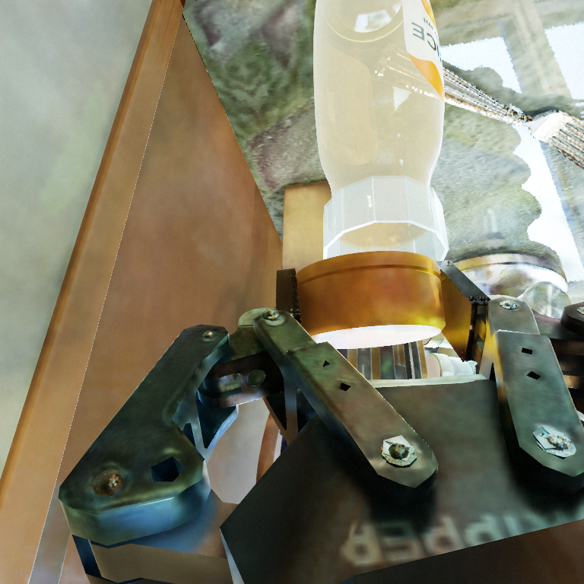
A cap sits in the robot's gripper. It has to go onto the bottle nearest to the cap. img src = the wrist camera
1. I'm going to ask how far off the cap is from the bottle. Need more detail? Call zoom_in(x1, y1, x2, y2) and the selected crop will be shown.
zoom_in(220, 120, 550, 450)
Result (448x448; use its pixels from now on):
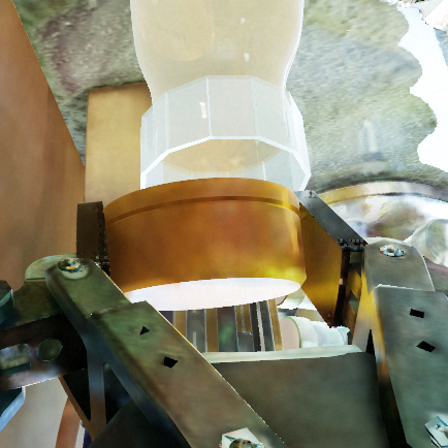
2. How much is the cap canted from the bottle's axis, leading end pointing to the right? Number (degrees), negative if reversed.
-2
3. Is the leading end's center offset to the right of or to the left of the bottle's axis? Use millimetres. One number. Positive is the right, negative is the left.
-8
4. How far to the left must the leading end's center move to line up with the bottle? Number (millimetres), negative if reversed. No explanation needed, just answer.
-8
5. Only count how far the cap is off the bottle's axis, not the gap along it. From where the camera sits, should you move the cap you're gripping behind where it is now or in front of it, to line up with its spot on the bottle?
Behind
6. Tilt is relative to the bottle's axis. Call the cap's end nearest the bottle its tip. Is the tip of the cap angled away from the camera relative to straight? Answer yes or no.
no
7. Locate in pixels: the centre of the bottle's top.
[222, 187]
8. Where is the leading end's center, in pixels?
[195, 211]
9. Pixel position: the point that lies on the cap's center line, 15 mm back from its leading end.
[200, 264]
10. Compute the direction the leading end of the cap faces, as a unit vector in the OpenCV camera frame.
[-0.05, -0.96, 0.28]
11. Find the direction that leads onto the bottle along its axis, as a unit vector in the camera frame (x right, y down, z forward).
[0.03, -0.88, 0.47]
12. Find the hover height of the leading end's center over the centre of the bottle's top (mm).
10
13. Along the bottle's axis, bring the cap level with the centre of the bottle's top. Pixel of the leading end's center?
[193, 182]
